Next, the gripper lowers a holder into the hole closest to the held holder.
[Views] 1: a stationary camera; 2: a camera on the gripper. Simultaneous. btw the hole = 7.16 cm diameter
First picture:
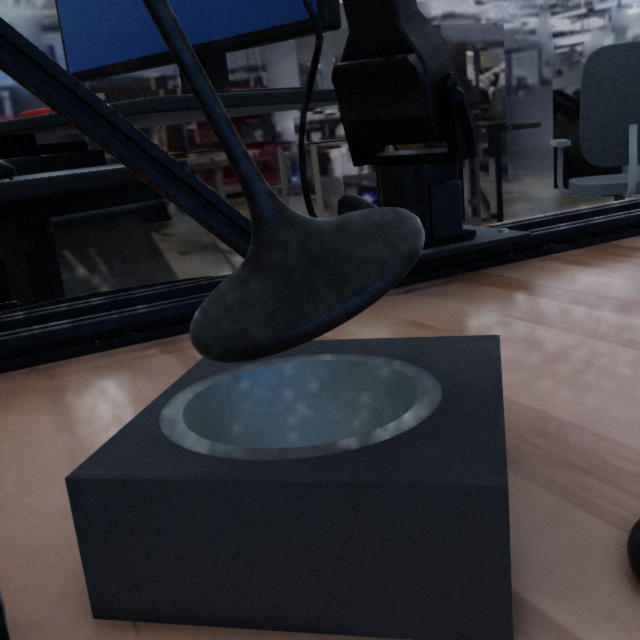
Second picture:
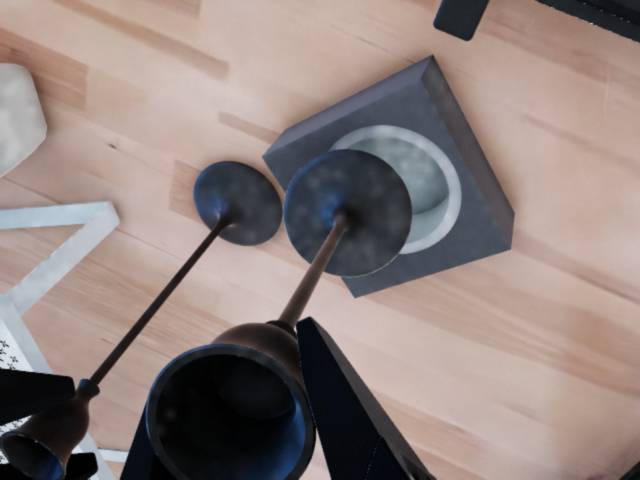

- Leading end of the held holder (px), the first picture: x=308, y=287
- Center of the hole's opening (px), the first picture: x=300, y=397
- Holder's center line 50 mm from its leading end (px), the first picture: x=218, y=118
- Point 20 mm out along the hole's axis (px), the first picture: x=293, y=334
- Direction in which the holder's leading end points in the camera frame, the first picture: [0.44, 0.81, 0.38]
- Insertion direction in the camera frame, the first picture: [0.09, 0.96, 0.26]
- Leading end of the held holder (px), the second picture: x=347, y=213
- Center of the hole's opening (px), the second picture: x=387, y=193
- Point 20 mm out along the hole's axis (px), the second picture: x=379, y=210
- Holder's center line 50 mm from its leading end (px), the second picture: x=336, y=232
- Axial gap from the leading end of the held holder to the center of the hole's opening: 37 mm
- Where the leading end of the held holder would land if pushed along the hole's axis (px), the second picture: x=364, y=181
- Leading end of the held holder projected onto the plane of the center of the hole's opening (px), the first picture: x=321, y=413
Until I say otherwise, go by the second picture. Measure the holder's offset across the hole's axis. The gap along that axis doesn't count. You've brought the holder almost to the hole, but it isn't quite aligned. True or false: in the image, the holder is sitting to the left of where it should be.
True
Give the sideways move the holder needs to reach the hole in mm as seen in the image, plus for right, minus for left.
+15 mm
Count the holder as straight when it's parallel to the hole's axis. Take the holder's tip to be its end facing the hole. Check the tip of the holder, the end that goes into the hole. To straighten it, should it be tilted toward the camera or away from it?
Toward the camera
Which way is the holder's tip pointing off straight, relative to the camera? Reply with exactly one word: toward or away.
away
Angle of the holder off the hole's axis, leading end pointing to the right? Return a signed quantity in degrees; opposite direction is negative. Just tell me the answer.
-1
